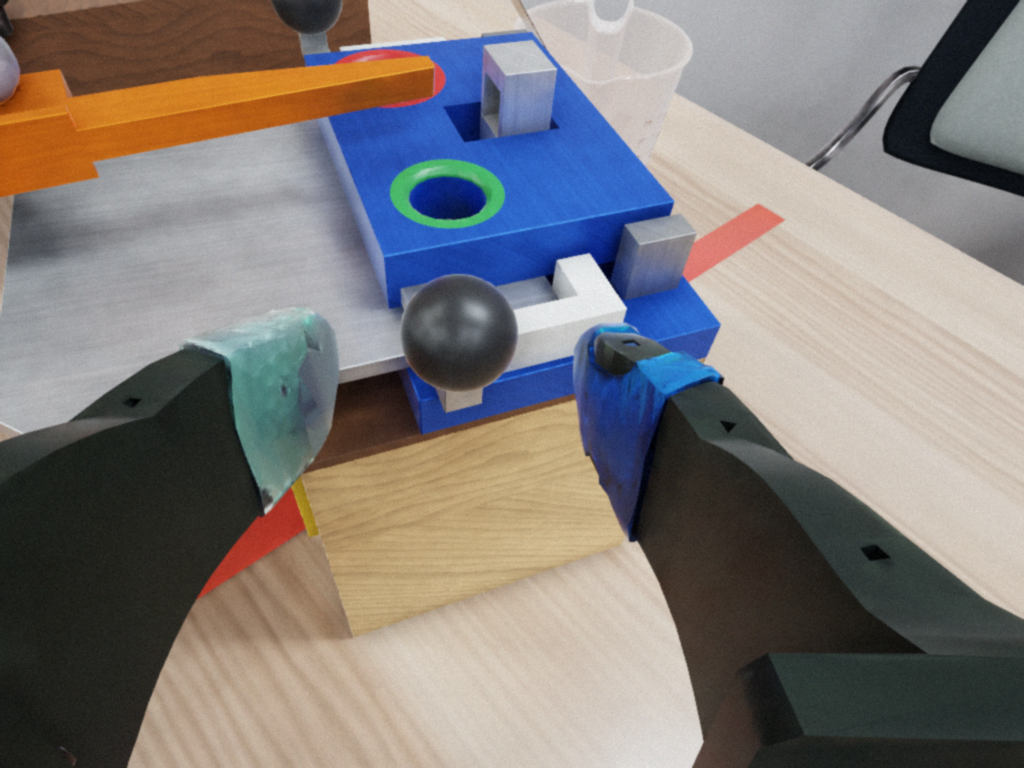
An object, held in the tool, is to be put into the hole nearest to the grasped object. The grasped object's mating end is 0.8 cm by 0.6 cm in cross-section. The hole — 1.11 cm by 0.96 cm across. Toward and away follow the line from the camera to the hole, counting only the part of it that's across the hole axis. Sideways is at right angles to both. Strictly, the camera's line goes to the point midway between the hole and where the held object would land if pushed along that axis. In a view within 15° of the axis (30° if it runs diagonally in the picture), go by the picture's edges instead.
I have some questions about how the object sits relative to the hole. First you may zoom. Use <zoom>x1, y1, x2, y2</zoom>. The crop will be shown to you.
<zoom>290, 0, 570, 280</zoom>
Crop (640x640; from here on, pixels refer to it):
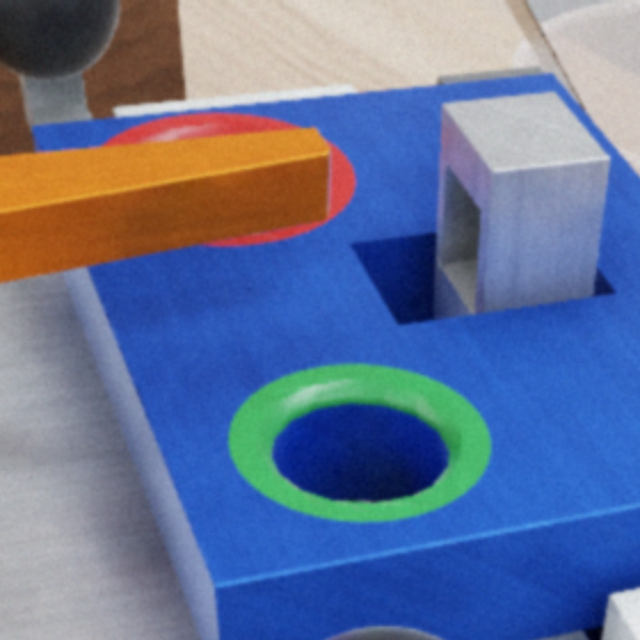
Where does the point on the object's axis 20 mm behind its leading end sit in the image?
(145, 205)
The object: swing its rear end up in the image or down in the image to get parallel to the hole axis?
Up
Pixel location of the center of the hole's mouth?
(462, 240)
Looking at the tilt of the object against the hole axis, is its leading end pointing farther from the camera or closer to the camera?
Farther
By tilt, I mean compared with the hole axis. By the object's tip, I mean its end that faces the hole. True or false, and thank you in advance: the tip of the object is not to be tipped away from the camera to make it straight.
True
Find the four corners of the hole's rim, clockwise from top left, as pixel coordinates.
(450, 171), (480, 214), (474, 308), (446, 264)
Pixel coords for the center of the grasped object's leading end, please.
(324, 173)
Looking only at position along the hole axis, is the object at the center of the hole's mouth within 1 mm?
No
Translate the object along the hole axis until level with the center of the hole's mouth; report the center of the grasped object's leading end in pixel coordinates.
(467, 157)
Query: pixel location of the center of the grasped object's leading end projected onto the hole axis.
(325, 258)
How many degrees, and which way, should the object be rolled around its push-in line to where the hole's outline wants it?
6.0° counterclockwise.
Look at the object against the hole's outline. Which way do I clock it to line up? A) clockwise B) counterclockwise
B
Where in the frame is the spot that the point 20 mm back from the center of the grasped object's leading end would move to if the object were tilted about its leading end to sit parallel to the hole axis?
(138, 194)
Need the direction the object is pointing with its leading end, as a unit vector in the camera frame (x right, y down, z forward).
[0.88, -0.32, 0.34]
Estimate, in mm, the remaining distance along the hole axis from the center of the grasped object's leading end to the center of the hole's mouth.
16.4 mm
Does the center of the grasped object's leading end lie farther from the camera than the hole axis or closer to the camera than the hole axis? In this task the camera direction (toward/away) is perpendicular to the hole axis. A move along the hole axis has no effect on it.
Closer
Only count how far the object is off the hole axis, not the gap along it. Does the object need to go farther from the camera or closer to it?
Farther from the camera, by 5.0 mm.
